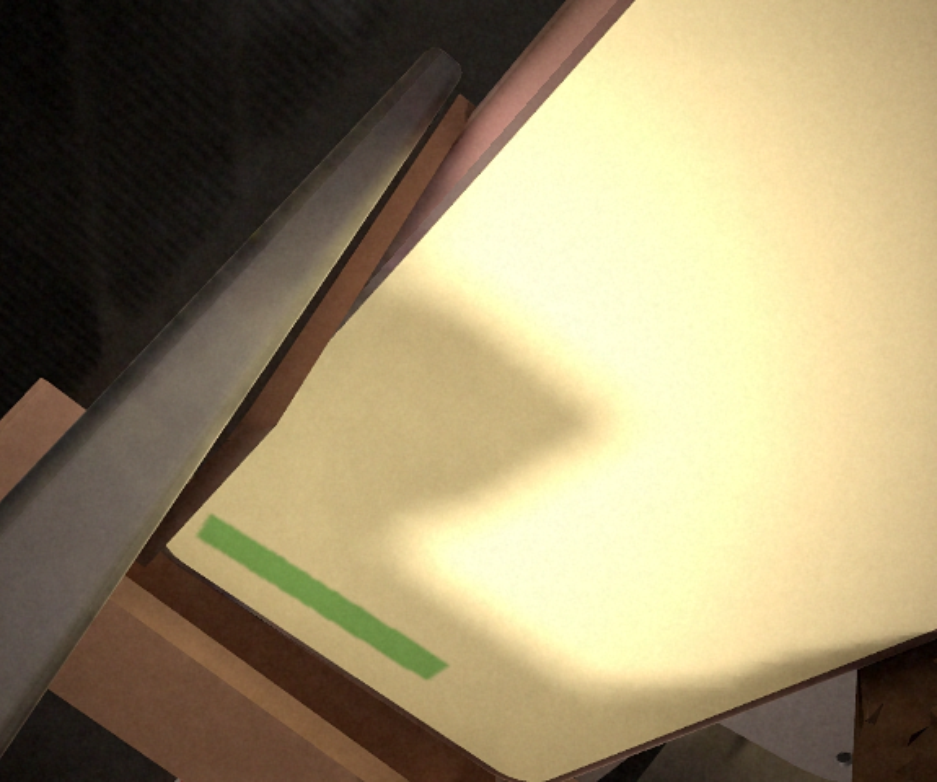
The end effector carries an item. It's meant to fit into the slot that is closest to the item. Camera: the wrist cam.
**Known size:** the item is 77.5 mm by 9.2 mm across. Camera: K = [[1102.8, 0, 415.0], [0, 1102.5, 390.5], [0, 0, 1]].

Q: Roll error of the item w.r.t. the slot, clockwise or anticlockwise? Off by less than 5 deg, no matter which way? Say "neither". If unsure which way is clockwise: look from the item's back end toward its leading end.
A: neither

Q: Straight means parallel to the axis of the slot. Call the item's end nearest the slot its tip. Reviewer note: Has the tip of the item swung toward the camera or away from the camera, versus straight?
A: The tip has swung 8° away from the camera.

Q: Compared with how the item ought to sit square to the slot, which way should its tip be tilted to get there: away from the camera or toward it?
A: Toward it

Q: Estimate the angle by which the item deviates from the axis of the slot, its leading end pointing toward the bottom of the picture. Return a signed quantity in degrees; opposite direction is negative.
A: -1

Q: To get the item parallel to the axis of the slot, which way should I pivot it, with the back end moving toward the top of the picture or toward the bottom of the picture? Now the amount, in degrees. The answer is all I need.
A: 1 deg up

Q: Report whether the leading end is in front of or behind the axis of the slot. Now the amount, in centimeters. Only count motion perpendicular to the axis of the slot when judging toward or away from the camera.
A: 0.54 cm behind

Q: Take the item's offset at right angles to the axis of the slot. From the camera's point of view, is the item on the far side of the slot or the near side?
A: The far side

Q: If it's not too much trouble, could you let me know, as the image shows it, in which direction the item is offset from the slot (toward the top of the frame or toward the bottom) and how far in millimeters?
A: Toward the bottom of the frame, 3.5 mm
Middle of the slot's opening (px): (296, 655)
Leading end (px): (340, 651)
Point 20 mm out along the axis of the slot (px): (369, 601)
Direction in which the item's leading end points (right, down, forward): [-0.52, 0.48, 0.71]
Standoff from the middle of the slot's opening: 0.29 cm
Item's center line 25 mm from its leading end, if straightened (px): (436, 583)
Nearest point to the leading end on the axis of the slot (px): (306, 648)
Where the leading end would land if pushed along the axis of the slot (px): (330, 658)
